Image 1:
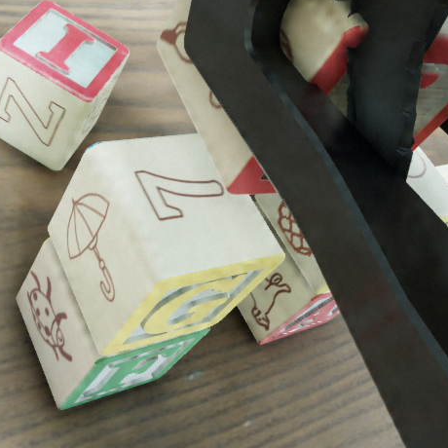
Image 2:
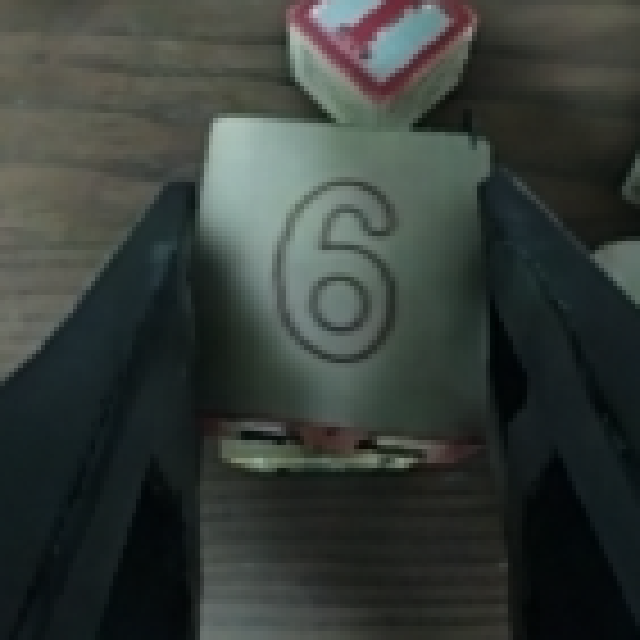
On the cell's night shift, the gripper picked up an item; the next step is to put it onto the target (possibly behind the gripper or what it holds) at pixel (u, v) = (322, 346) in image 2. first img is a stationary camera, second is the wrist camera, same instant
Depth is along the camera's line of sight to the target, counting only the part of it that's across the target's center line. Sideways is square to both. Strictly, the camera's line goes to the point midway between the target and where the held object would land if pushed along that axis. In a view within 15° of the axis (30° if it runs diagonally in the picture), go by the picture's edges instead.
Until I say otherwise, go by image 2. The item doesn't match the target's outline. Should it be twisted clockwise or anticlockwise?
anticlockwise

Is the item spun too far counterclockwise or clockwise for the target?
Clockwise

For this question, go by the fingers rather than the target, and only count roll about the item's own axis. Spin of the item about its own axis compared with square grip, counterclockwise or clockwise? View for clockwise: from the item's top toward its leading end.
clockwise

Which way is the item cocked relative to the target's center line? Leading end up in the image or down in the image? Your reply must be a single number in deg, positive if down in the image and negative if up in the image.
+1

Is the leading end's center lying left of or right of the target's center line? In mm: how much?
right, 2.3 mm

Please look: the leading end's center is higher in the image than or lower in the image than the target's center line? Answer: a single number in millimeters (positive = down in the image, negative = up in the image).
+0.3
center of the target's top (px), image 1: x=190, y=198
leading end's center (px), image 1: x=260, y=120
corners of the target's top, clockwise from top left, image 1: x=90, y=140, x=214, y=129, x=290, y=255, x=160, y=284
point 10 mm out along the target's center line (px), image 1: x=216, y=163
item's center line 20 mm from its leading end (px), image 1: x=334, y=20
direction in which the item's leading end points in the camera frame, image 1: [-0.33, 0.59, 0.74]
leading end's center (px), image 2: x=337, y=323
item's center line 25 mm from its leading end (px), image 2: x=337, y=275
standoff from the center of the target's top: 21.1 mm
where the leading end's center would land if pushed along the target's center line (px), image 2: x=337, y=348
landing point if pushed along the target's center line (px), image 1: x=201, y=197
